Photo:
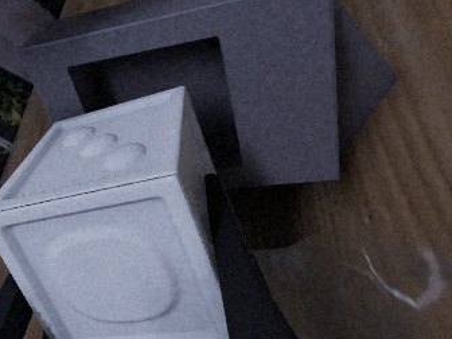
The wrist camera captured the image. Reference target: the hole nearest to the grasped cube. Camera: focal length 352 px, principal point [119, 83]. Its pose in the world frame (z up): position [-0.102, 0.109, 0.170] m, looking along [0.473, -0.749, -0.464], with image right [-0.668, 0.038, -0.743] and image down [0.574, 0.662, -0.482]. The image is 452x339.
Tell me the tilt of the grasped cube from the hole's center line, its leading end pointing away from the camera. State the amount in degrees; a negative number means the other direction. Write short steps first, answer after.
If it were straight, the grasped cube would be seen about 43° from end-on
It's seen about 34° from end-on
Its back end leans 43 - 34 = 9° towards the camera, so its leading end points away from the camera
Answer: +9
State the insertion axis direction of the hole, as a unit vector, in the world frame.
[0.00, -0.96, -0.29]
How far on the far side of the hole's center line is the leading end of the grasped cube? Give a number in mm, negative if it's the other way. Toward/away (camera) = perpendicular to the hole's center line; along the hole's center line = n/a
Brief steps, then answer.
Leading end at [140, 164], hole at [157, 117]
Gap along the axis ≈ 5.4 mm
Pushed straight in, it lands at [142, 155]
Its miss has a component of 39.9 px away from the camera
Scale that way ≈ 2.05 px/mm
Offset = 39.9 / 2.05 = 19.5 mm
Answer: +19.5
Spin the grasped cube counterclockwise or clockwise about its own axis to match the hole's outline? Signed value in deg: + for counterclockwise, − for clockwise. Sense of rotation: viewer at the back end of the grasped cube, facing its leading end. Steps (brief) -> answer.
Across its leading end, its midline runs from [80, 178] to [208, 149]
Matched to the hole, that would run from [78, 172] to [210, 156]
So it's rolled about 6° counterclockwise
Answer: -6
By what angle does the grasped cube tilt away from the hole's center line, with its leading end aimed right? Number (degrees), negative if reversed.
+2
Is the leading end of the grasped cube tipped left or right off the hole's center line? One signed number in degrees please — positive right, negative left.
+2
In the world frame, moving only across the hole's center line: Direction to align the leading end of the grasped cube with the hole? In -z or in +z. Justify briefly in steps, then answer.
Move right ≈ 3.0 mm, along [-0.61, 0.23, -0.76]
Move away from the camera ≈ -19.5 mm, along [0.80, 0.18, -0.58]
z: 3.0 × -0.76 + -19.5 × -0.58 = 9.0 mm
Answer: +z
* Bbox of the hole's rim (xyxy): [66, 35, 243, 178]
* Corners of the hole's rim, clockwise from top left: [66, 67], [218, 35], [243, 165], [111, 178]
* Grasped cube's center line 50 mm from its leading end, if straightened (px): [116, 294]
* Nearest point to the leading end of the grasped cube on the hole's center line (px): [155, 126]
